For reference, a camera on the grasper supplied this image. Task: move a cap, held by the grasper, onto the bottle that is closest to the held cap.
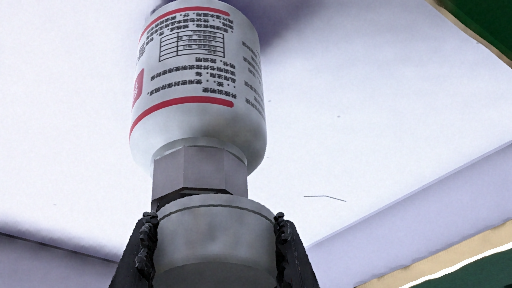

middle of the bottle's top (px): [198, 212]
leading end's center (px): [215, 225]
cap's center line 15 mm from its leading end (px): [214, 285]
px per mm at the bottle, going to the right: 4.2
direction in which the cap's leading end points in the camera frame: [-0.02, -0.81, 0.59]
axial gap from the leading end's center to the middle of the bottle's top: 3.5 mm
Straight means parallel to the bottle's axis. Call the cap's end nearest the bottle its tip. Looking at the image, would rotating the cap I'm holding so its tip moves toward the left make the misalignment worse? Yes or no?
No
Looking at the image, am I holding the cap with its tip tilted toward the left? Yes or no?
No
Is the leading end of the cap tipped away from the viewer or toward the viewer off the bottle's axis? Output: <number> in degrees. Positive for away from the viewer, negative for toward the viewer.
0
